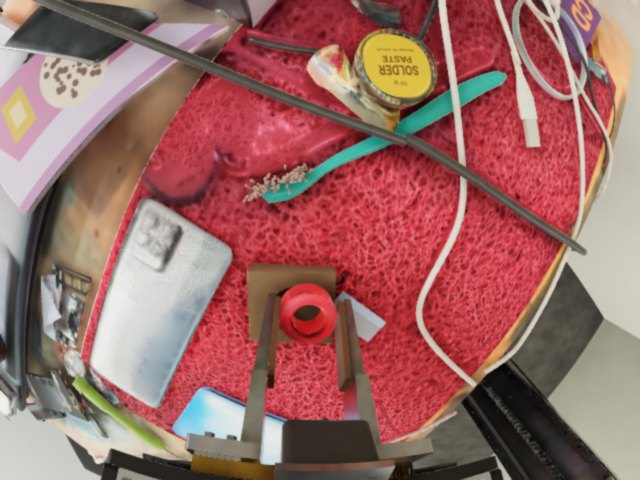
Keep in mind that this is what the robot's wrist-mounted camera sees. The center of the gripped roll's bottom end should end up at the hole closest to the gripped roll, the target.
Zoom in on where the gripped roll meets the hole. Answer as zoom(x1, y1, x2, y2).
zoom(250, 230, 370, 350)
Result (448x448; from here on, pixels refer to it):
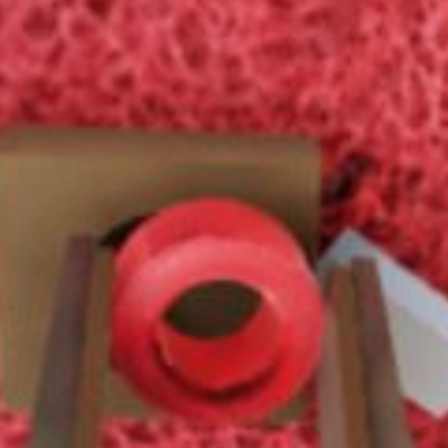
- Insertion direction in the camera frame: [-0.06, -0.21, 0.98]
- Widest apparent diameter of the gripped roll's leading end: 201 px
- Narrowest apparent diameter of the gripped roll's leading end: 180 px
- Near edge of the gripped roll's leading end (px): (210,197)
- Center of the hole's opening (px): (172,303)
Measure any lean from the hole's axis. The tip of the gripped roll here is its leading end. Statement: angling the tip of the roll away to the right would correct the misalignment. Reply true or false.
true
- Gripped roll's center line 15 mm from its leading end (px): (219,335)
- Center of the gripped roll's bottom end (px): (209,291)
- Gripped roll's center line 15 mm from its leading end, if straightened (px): (210,336)
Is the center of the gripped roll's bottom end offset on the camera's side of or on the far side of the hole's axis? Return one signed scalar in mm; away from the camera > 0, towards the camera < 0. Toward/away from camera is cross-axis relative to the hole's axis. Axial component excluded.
-4.7
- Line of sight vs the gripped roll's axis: 25°
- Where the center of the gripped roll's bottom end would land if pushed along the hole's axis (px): (208,277)
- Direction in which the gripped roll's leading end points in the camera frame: [-0.14, -0.20, 0.97]
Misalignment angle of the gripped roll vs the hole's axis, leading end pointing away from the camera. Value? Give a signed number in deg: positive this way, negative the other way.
1
